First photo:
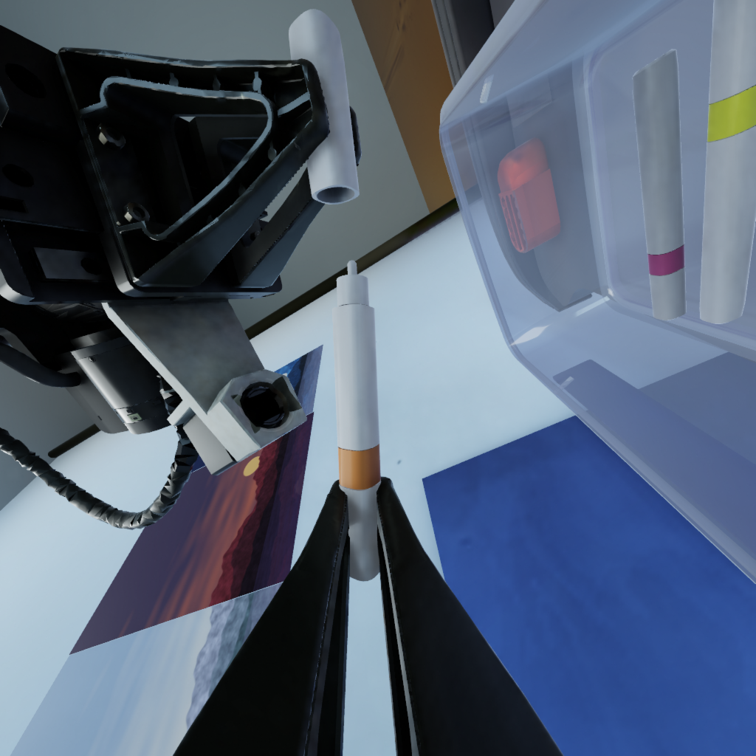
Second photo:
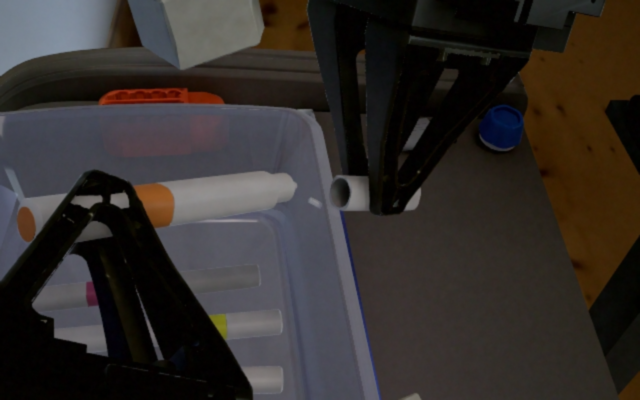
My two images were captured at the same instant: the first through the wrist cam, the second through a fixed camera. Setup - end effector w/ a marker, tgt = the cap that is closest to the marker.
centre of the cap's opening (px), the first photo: (335, 195)
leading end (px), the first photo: (351, 260)
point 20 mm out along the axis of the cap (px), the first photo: (345, 268)
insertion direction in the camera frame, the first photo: [-0.11, -0.96, -0.25]
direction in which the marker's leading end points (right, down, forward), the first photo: [-0.04, -1.00, -0.03]
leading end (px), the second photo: (295, 185)
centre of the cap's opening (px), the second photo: (340, 192)
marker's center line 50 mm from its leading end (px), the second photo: (187, 201)
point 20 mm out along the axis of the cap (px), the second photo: (296, 191)
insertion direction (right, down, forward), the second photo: [0.79, 0.01, 0.61]
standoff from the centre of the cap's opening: 17.3 mm
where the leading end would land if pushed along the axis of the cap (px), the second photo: (333, 186)
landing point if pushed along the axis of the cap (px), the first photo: (344, 200)
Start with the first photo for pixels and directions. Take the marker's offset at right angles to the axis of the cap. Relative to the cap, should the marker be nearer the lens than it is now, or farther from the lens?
Nearer
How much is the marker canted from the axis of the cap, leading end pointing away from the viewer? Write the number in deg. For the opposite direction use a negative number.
12.5
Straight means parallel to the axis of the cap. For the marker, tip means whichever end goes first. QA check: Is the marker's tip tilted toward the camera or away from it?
The tip is tilted 12.5° away from the camera.
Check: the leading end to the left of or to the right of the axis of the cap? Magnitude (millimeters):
right, 2.2 mm
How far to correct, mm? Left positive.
2.2 mm
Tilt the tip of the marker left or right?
Left
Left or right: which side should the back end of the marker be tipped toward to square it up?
Right
